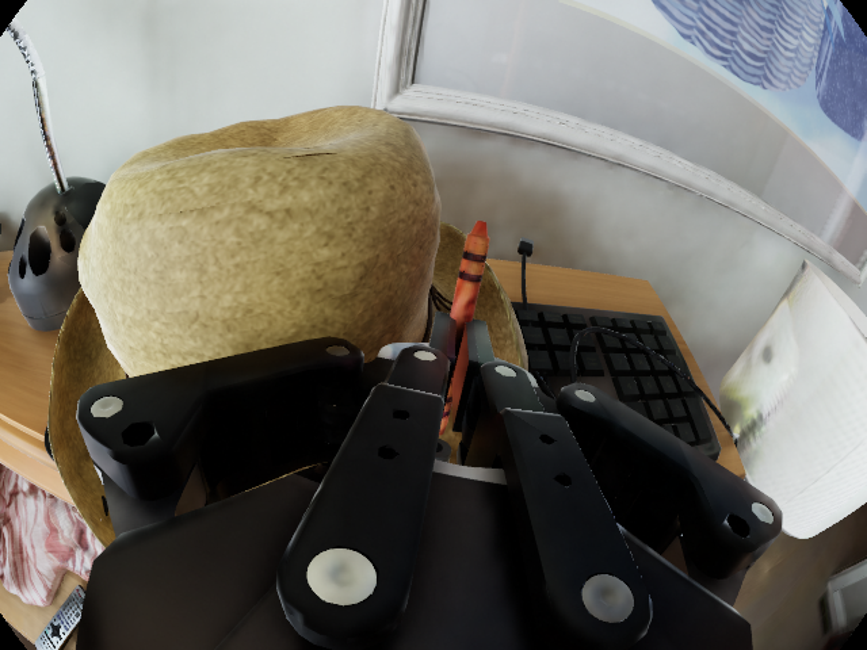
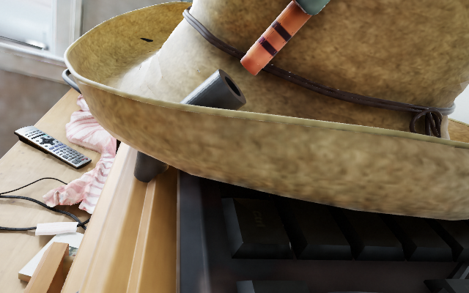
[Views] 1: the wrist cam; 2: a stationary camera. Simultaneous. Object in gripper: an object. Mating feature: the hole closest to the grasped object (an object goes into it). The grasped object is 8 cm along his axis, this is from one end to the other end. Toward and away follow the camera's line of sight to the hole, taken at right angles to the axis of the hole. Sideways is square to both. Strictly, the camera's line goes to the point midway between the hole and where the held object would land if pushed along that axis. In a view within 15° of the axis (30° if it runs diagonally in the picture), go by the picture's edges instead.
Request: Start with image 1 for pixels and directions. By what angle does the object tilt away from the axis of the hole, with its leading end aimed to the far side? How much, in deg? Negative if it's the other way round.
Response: +8.4

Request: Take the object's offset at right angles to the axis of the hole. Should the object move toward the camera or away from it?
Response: away

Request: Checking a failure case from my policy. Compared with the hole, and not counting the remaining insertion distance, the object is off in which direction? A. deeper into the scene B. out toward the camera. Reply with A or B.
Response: B

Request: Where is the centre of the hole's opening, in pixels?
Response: x=432, y=446

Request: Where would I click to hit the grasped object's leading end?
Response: x=435, y=430

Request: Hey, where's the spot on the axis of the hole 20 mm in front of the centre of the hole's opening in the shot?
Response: x=441, y=402

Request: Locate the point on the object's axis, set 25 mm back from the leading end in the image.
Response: x=448, y=375

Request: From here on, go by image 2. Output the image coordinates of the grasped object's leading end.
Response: x=247, y=68

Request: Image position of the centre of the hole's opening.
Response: x=232, y=86

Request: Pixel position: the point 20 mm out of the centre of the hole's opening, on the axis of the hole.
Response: x=276, y=50

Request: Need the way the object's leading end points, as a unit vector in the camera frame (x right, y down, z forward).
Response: [-0.66, 0.65, 0.38]

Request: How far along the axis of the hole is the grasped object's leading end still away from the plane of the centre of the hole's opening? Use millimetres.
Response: 8 mm

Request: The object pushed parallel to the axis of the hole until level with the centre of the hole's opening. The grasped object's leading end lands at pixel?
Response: x=230, y=83

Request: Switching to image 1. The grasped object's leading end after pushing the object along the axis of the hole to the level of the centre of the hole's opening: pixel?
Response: x=431, y=448
